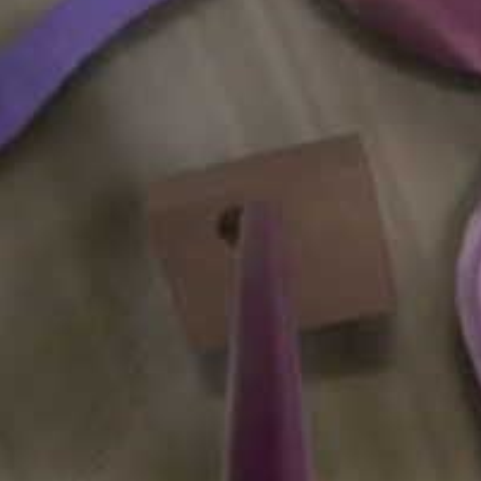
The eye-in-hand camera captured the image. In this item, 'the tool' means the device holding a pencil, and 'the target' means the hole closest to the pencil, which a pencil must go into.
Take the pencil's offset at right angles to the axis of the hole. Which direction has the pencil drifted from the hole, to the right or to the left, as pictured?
It has drifted to the right.
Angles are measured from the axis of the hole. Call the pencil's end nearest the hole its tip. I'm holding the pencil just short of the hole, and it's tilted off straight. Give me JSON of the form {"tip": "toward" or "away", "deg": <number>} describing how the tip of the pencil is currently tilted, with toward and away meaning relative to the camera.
{"tip": "away", "deg": 9}
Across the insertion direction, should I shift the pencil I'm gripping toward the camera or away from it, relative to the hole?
I should shift it away from the camera.
